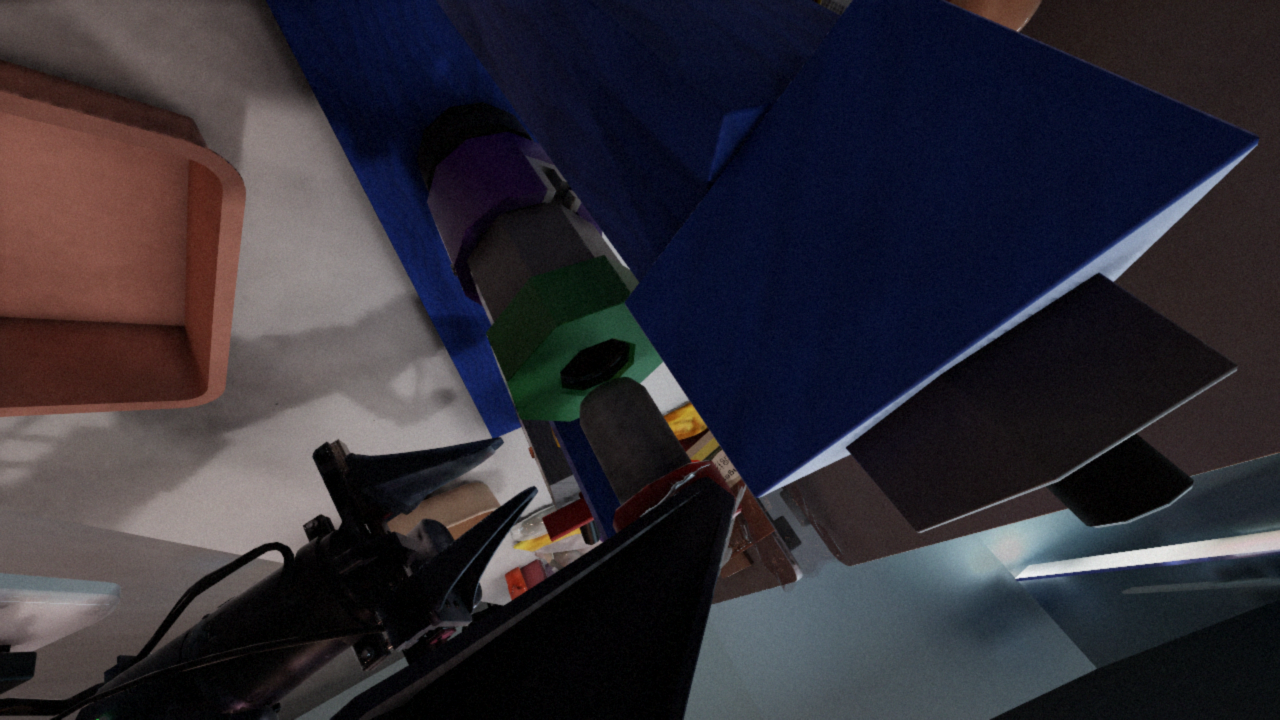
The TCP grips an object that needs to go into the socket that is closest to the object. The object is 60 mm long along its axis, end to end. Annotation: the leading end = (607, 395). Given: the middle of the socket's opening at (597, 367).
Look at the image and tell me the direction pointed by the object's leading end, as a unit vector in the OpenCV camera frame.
[-0.48, -0.75, 0.45]
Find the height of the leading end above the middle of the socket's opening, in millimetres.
12.7
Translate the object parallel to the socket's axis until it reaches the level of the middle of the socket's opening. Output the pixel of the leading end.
(591, 367)
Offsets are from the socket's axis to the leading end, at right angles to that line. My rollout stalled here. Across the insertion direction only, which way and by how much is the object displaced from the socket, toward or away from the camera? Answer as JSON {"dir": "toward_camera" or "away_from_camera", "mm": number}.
{"dir": "toward_camera", "mm": 2.4}
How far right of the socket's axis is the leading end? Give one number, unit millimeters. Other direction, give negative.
-1.9
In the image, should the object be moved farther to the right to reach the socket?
Yes
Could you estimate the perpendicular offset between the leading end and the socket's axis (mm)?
3.1
